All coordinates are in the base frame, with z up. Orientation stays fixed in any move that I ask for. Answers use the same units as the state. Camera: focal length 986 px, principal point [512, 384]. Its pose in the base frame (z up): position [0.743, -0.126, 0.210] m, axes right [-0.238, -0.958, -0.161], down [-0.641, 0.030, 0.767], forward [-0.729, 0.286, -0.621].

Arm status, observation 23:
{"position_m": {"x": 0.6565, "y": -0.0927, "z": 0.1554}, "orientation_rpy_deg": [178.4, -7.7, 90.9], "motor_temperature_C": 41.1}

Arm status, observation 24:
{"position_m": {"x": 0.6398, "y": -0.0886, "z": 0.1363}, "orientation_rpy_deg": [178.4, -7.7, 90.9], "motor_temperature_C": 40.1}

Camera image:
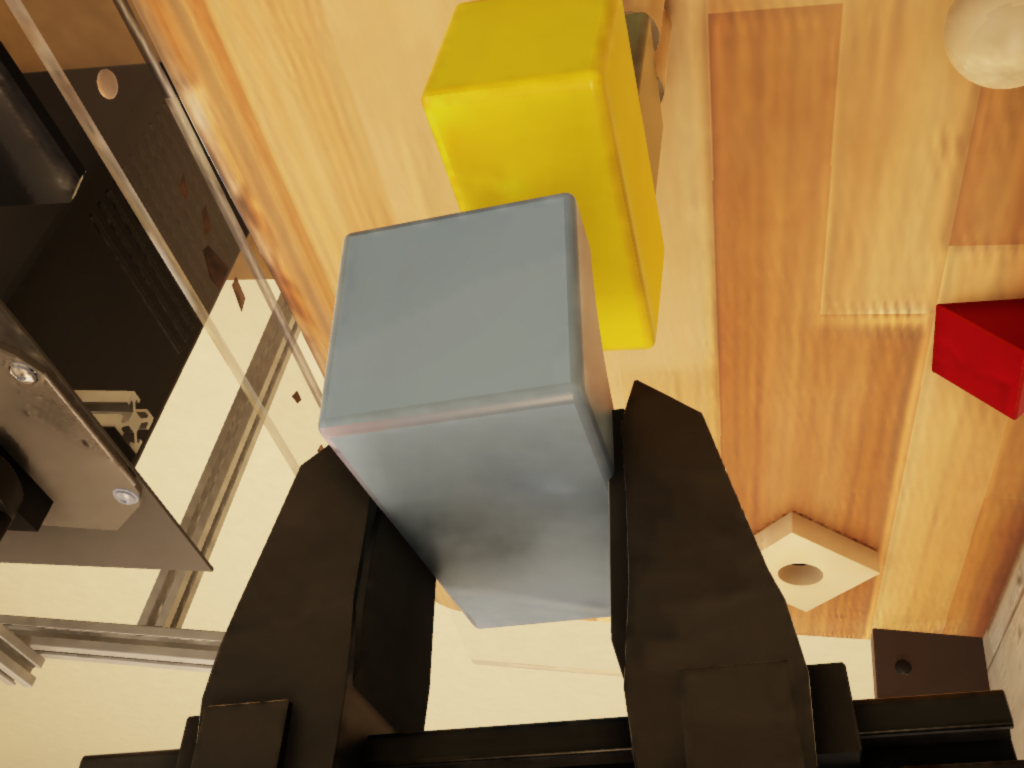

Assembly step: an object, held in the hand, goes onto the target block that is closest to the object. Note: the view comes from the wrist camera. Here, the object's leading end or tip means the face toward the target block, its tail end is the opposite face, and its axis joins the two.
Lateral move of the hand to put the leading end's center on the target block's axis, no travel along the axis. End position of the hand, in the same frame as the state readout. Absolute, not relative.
{"x": 0.6323, "y": -0.0869, "z": 0.1363}
